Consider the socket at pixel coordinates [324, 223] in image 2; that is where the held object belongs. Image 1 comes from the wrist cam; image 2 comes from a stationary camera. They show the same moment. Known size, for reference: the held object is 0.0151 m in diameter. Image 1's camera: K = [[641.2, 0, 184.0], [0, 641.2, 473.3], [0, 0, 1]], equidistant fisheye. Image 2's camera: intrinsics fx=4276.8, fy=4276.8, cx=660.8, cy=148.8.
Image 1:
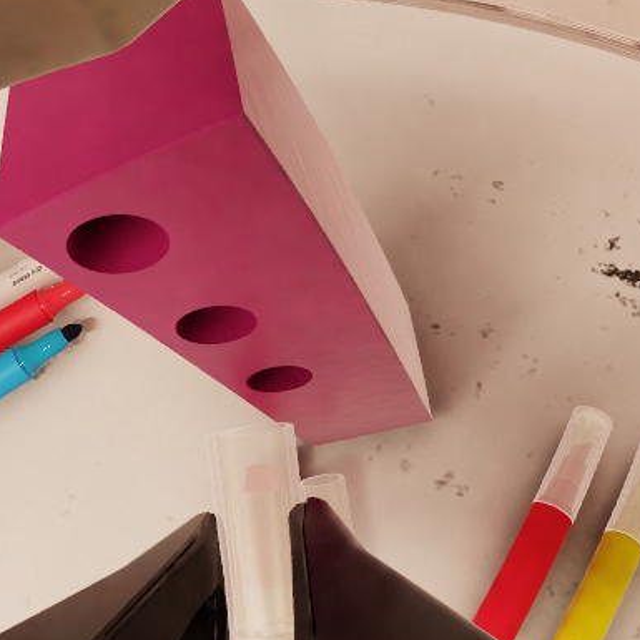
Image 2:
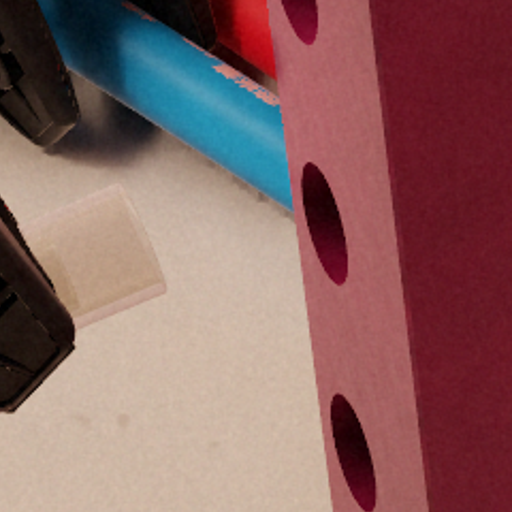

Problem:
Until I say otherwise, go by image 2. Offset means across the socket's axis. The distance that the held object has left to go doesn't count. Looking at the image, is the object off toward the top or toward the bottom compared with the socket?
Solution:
It's off toward the top of the image.

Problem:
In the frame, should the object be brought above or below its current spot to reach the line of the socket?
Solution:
Below

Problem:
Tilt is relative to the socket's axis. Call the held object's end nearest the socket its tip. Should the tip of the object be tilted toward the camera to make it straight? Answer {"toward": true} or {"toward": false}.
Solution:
{"toward": false}

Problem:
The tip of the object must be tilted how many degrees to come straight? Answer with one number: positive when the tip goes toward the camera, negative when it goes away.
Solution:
-8°

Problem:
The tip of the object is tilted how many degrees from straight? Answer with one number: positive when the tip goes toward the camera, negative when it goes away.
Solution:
+8°

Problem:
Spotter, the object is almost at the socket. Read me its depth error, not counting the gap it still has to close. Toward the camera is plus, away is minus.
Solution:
+11.4 mm

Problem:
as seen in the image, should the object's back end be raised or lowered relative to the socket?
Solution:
it should be raised.

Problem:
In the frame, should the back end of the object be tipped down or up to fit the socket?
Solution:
up
